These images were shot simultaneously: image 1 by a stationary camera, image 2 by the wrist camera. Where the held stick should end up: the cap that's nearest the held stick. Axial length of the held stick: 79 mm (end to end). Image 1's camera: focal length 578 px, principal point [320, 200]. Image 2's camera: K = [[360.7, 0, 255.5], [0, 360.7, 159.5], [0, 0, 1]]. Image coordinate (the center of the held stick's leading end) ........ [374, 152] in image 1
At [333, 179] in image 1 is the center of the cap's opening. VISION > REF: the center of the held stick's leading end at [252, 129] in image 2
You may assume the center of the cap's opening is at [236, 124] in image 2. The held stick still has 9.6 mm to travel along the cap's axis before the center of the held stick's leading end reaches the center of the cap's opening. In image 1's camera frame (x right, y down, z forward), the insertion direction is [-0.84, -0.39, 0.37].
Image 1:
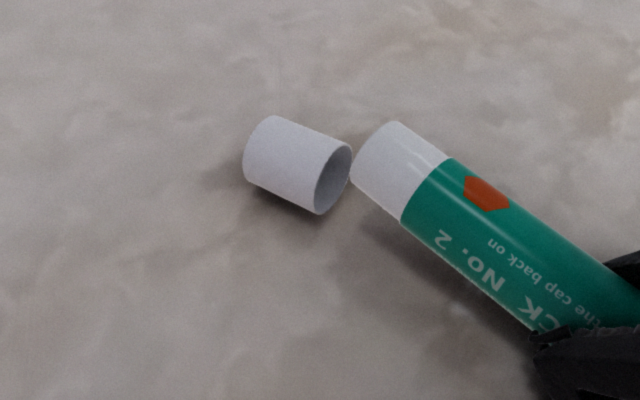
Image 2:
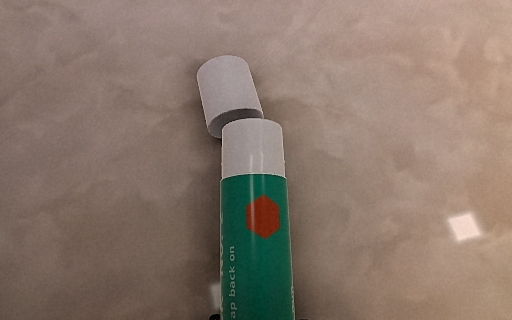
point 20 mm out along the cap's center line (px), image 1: [404, 211]
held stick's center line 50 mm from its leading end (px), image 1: [559, 292]
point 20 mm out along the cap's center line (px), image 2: [250, 178]
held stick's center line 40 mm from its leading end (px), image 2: [256, 270]
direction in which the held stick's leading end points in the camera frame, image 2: [-0.03, -0.96, 0.29]
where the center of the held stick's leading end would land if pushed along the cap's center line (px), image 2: [244, 103]
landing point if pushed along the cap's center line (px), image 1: [339, 137]
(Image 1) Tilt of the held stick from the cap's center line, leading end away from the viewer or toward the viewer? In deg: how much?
away, 2.3°
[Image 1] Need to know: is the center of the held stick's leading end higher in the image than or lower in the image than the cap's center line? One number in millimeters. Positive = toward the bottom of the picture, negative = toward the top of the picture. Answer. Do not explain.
-10
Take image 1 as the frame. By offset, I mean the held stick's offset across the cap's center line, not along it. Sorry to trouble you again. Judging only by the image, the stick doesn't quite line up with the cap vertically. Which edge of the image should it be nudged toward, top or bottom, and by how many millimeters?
Bottom, 10 mm
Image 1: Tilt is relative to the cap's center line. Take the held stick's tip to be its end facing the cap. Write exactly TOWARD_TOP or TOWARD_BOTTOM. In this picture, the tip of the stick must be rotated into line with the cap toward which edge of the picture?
TOWARD_BOTTOM
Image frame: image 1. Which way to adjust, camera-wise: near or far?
Far.
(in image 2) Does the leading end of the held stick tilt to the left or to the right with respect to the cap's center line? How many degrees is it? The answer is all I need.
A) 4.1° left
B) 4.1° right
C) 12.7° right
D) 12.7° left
C
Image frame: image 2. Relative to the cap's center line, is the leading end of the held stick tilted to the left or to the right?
right
